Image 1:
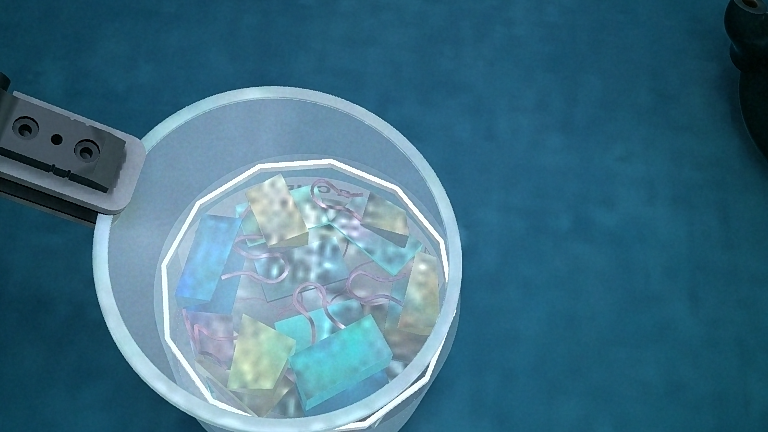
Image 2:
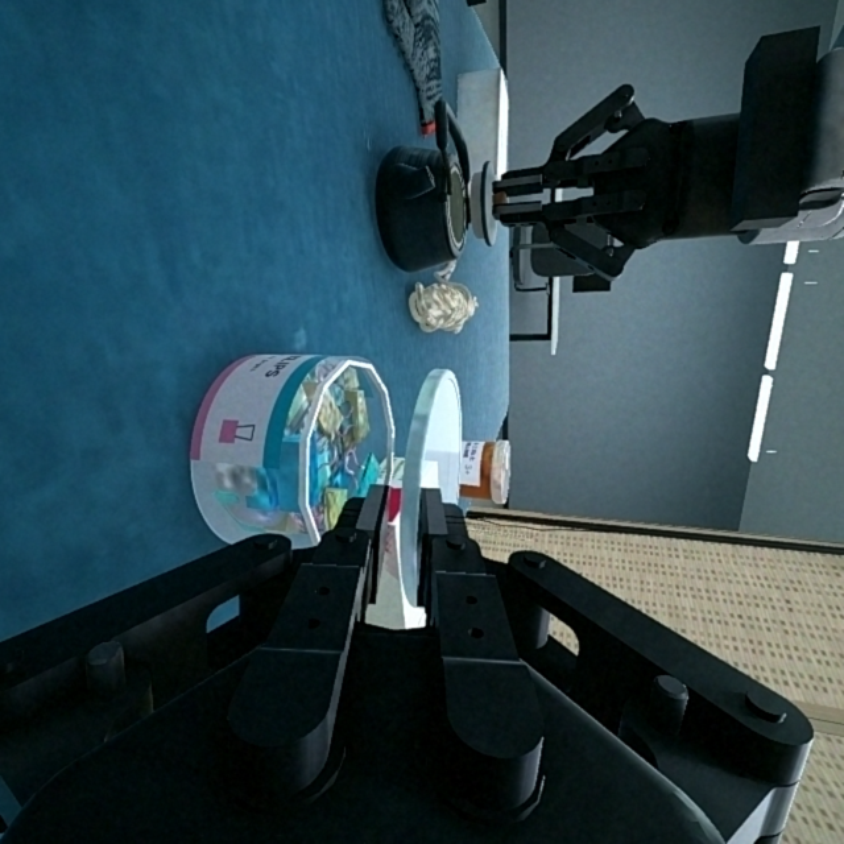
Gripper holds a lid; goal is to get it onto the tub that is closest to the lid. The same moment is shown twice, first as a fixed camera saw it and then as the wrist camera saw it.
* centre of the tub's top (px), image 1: x=308, y=290
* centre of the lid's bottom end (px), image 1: x=281, y=254
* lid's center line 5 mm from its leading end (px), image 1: x=283, y=248
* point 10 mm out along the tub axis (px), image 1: x=309, y=278
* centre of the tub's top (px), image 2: x=358, y=460
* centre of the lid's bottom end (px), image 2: x=430, y=484
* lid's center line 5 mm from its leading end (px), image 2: x=441, y=485
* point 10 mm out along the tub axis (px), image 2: x=377, y=462
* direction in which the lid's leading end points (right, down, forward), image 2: [-0.97, -0.06, 0.22]
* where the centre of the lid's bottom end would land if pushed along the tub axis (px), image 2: x=352, y=478
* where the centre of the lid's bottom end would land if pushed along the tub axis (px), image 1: x=280, y=301

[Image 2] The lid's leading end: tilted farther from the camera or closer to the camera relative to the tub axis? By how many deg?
5 degrees closer

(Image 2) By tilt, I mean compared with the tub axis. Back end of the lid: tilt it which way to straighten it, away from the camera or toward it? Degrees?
Toward the camera, 5°

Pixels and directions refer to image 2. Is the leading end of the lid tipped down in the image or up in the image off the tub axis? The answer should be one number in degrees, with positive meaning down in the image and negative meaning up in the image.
-1

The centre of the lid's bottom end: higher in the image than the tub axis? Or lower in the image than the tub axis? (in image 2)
lower

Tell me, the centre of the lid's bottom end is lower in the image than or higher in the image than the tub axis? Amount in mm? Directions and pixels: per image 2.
8 mm lower

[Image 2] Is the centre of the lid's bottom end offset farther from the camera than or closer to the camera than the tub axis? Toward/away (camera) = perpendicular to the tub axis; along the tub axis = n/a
closer

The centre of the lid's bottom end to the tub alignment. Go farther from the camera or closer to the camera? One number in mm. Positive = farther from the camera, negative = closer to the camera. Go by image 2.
5
